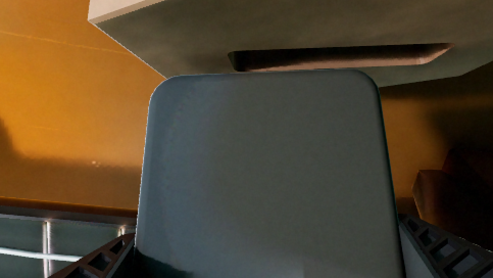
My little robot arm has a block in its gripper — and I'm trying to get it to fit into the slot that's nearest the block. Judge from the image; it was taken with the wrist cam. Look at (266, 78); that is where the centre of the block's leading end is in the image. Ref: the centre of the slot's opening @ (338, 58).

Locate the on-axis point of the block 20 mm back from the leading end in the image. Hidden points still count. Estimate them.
(268, 149)
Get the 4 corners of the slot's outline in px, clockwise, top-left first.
(225, 51), (460, 42), (425, 64), (235, 72)
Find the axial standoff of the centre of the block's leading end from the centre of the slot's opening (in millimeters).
6.2
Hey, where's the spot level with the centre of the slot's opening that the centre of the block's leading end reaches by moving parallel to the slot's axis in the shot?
(266, 58)
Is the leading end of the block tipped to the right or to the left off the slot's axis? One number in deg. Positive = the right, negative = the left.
0.0
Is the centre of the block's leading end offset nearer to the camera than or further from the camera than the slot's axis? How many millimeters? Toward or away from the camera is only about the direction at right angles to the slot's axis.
5.3 mm nearer
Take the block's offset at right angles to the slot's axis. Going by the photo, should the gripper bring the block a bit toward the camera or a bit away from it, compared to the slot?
A bit away from the camera, 5.3 mm.
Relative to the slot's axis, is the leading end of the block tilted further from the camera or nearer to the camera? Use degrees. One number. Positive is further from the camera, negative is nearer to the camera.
+4.3
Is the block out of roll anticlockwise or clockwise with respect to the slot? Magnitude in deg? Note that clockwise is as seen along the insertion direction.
0.8° anticlockwise
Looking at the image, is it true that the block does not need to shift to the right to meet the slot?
No
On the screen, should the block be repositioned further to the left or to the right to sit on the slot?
It should be repositioned further to the right.
